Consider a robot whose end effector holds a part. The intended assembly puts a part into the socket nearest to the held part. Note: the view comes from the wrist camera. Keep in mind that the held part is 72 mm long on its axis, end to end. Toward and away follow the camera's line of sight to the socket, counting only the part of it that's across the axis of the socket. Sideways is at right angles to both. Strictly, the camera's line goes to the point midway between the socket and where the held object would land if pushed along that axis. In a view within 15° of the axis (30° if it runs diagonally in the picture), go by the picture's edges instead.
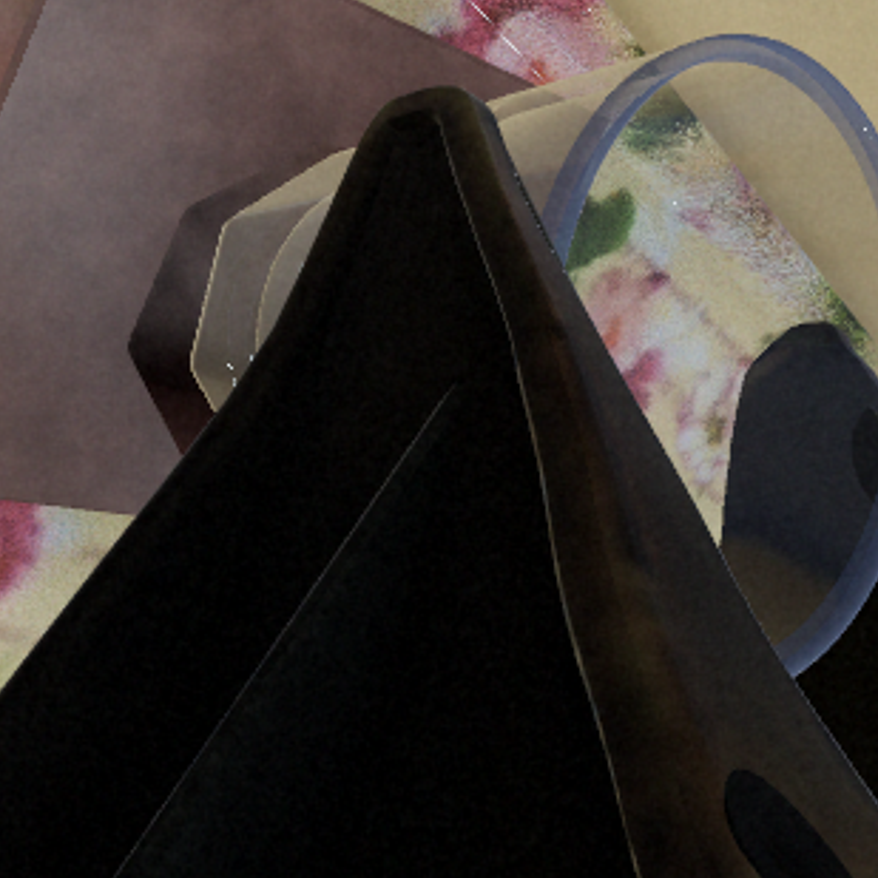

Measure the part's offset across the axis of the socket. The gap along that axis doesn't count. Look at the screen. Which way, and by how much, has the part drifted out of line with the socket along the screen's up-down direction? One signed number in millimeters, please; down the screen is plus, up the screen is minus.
-1.8 mm
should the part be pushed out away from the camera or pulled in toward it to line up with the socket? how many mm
pushed out away from the camera, 5.2 mm
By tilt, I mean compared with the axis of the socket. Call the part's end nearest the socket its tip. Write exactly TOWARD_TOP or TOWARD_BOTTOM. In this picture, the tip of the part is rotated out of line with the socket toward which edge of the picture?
TOWARD_BOTTOM
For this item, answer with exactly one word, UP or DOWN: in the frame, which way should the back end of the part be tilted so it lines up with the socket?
DOWN
